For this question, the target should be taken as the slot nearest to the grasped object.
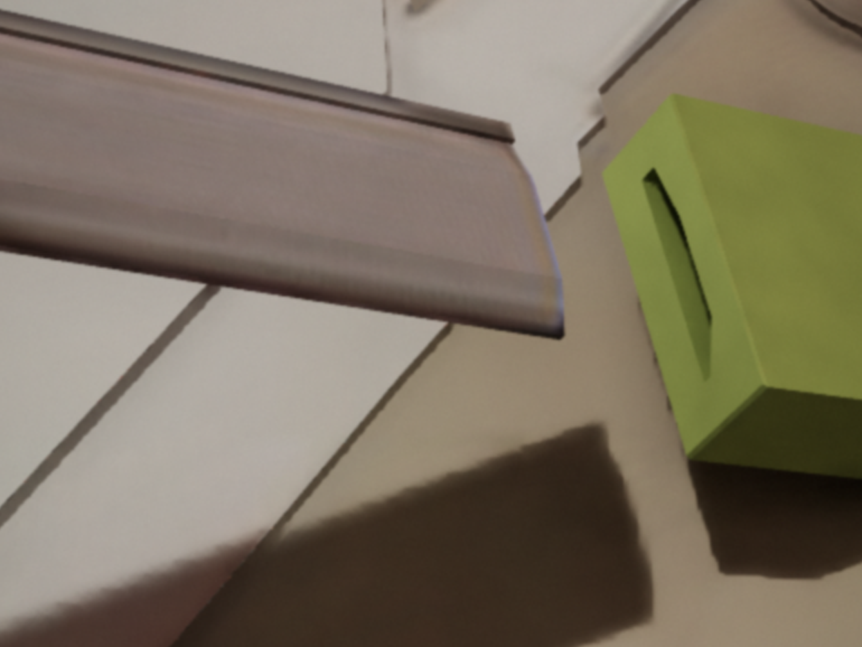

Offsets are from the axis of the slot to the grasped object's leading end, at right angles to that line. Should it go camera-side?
No.
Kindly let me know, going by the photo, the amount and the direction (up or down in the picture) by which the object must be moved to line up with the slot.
Down, 2 mm
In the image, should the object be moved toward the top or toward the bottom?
Bottom
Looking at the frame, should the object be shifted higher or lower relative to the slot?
Lower
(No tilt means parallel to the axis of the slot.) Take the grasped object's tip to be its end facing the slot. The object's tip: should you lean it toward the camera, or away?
toward
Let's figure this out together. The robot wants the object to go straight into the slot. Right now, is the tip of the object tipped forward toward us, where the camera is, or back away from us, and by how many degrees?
Back away from us, 2 degrees.
